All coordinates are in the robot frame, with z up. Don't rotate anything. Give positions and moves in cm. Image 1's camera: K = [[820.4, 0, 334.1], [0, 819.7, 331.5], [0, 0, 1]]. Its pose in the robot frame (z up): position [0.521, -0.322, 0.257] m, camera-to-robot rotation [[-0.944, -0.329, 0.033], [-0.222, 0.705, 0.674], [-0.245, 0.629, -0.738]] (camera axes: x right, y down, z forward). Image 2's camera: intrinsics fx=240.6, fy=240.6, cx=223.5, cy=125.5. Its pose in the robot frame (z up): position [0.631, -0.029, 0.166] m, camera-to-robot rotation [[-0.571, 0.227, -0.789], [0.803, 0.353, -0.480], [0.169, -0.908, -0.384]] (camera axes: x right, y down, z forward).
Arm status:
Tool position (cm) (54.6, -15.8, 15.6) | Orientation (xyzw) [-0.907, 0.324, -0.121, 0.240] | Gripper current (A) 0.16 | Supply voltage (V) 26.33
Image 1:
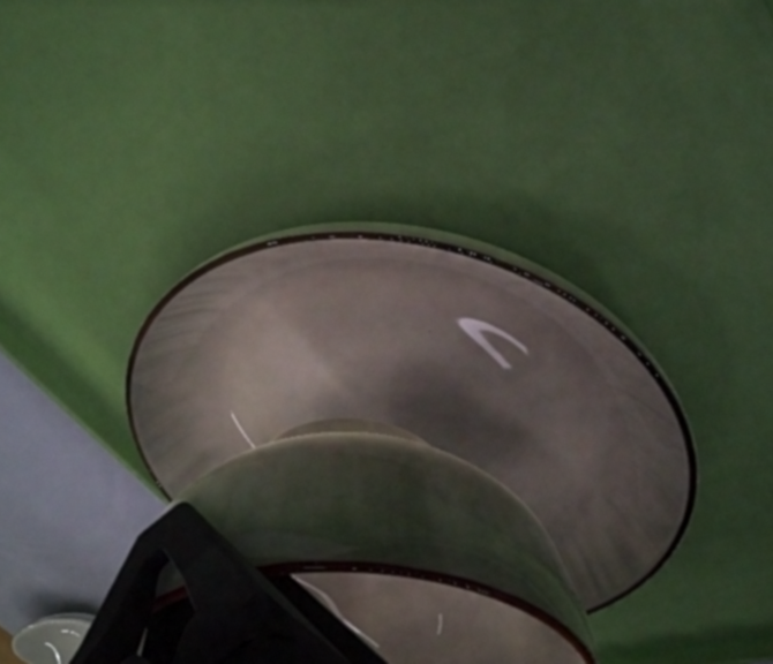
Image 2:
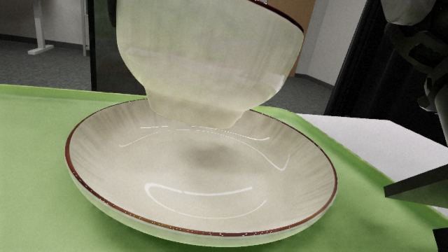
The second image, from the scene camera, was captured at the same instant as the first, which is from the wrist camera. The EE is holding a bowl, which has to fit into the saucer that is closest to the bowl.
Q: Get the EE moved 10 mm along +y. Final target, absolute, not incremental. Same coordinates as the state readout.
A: (54.6, -14.8, 15.6)
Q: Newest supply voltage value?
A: 26.33 V
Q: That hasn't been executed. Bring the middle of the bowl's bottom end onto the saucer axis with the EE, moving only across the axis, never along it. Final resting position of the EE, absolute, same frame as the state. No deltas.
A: (53.5, -14.8, 15.6)
